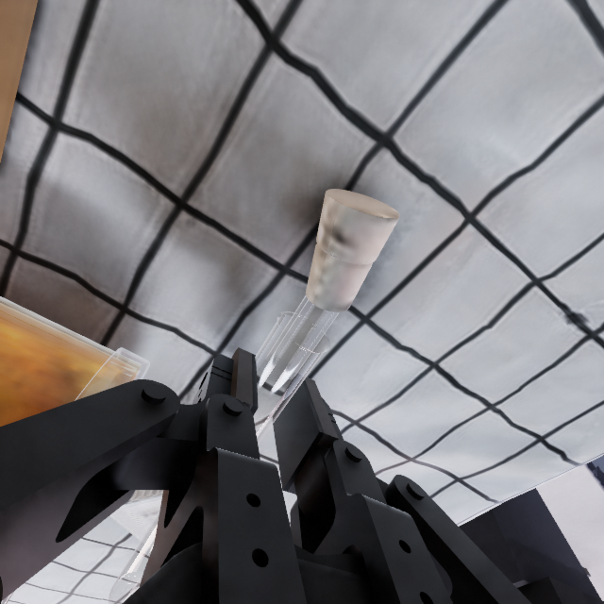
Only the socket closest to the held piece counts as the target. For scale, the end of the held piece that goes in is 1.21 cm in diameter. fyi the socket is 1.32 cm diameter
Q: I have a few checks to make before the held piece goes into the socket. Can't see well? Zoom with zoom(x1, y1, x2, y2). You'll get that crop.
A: zoom(220, 260, 390, 430)
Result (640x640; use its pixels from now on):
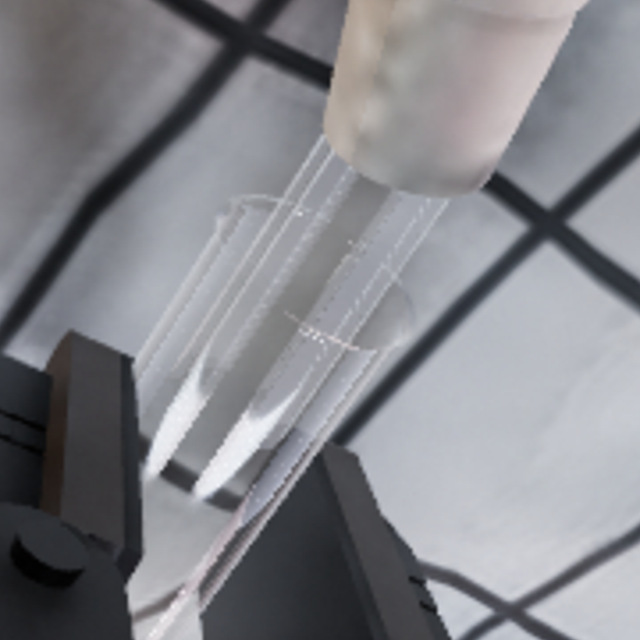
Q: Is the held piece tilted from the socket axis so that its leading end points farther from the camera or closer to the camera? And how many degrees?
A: Farther, 9 deg
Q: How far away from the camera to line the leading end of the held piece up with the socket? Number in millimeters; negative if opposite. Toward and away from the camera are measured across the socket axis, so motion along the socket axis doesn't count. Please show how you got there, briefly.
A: Leading end at [391, 159], socket at [405, 149]
Gap along the axis ≈ 2.3 mm
Pushed straight in, it lands at [399, 137]
Its miss has a component of 8.9 px farther from the camera
Scale that way ≈ 5.49 px/mm
Offset = 8.9 / 5.49 = 1.6 mm
=> -1.6
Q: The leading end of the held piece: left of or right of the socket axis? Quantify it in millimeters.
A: Left, 0.8 mm
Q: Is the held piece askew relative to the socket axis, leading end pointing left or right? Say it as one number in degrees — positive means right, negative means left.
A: +13
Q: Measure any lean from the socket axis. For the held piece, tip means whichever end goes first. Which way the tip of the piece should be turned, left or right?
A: It should be turned to the left.
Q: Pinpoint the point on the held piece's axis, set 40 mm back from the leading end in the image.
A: [177, 478]
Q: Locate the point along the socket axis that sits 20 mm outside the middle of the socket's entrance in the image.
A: [340, 327]
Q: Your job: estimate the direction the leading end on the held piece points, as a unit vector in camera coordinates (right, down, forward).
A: [0.50, -0.79, -0.36]
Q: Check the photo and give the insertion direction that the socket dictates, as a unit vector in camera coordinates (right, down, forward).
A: [0.26, -0.82, -0.50]
